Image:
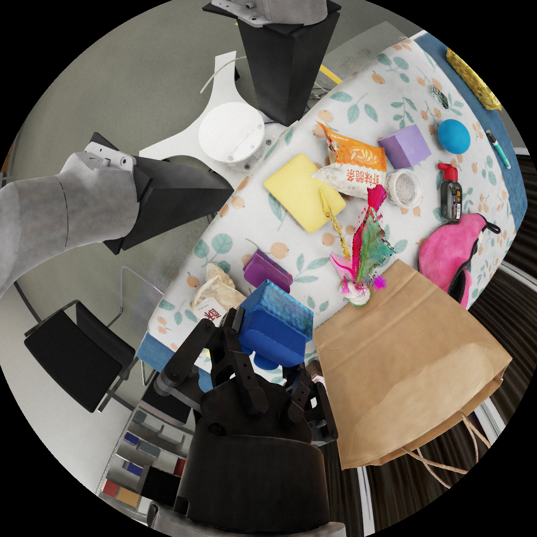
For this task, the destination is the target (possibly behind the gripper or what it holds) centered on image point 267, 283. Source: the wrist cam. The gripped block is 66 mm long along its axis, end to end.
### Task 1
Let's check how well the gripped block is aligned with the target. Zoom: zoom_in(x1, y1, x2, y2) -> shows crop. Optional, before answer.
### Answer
zoom_in(150, 230, 330, 410)
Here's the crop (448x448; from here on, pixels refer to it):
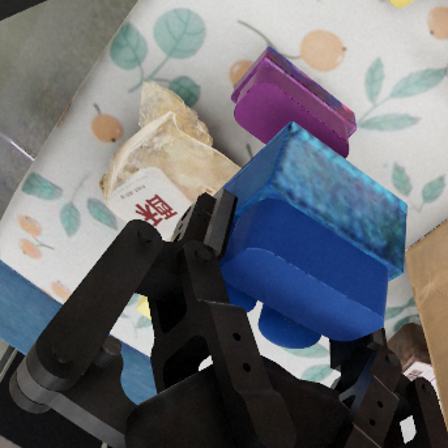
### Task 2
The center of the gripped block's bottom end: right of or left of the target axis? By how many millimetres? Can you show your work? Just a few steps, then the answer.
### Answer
Leading end at (306, 201), target at (292, 132)
Gap along the axis ≈ 34.1 mm
Pushed straight on, it lands at (307, 162)
Its miss has a component of 17.7 px right
Scale that way ≈ 2.06 px/mm
Offset = 17.7 / 2.06 = 8.6 mm
Final answer: right, 8.6 mm
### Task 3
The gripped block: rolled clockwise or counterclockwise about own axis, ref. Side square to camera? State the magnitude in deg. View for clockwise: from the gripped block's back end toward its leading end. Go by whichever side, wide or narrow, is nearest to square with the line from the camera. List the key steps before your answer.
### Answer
Across its leading end, its midline runs from (248, 161) to (359, 237)
Square to the camera, that would run from (237, 183) to (376, 218)
So it's rolled about 28° clockwise
Final answer: clockwise, 28°
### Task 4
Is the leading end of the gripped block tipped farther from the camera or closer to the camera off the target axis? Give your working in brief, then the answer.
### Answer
If it were straight, the gripped block would be seen about 34° from end-on
It's seen about 47° from end-on
Its back end leans 47 - 34 = 13° farther from the camera, so its leading end points closer to the camera
Final answer: closer
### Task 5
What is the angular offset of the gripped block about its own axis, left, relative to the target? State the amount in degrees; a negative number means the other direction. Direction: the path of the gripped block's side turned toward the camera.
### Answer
1
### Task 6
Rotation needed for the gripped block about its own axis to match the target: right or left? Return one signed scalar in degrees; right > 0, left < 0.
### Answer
1
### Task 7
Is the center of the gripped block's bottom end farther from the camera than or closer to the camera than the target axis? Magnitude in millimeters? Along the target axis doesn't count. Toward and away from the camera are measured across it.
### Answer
farther, 16.0 mm
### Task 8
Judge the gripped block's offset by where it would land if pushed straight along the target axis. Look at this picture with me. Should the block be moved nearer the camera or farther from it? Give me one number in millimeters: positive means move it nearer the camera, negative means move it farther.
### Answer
+16.0 mm
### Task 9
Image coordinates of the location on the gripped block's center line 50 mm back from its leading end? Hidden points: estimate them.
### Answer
(281, 297)
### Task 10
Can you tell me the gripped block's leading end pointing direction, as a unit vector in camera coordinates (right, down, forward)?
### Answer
[0.20, -0.55, 0.81]
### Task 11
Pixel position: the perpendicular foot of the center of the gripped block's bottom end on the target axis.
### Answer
(288, 169)
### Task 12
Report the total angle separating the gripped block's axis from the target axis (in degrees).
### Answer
15°
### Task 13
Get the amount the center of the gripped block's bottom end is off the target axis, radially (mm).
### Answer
18.1 mm
